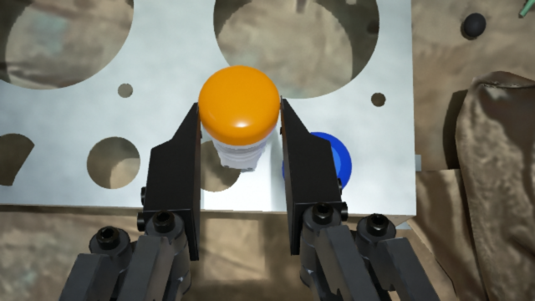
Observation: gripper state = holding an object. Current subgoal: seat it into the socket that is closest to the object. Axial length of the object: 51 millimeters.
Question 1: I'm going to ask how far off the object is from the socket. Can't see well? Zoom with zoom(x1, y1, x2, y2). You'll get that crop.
zoom(160, 70, 310, 220)
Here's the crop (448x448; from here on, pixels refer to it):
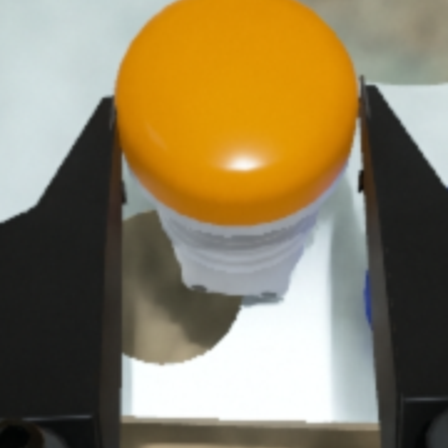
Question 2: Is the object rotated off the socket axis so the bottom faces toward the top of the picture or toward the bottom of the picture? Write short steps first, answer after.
Bottom at (239, 259)
50 mm back along its center line: (236, 77)
If it were straight, that would be at (237, 170)
The difference has a component of 96.4 px toward the top of the picture
At about 8.99 px/mm, that's 96.4 / 8.99 = 10.7 mm
Its top leans asin(10.7 / 50) = 12° that way, so its bottom points toward the bottom of the picture
Final answer: down
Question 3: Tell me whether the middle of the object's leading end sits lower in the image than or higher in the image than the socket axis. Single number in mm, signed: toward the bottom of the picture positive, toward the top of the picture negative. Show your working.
Bottom at (239, 259), socket at (164, 286)
Gap along the axis ≈ 3.1 mm
Pushed straight in, it lands at (239, 263)
Its miss has a component of 22.9 px toward the top of the picture
Scale that way ≈ 7.25 px/mm
Offset = 22.9 / 7.25 = 3.2 mm
Final answer: -3.2
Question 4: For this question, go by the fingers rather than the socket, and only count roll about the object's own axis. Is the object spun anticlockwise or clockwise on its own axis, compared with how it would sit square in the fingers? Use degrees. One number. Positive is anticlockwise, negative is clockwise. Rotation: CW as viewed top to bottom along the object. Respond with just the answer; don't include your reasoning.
-8
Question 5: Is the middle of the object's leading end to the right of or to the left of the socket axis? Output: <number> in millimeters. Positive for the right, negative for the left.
10.1
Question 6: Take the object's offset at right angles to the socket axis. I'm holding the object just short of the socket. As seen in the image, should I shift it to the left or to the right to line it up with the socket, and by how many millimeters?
To the left, 10.1 mm
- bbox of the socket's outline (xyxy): [85, 208, 243, 365]
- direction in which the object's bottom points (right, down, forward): [-0.04, 0.40, 0.91]
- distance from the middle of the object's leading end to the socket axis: 10.6 mm
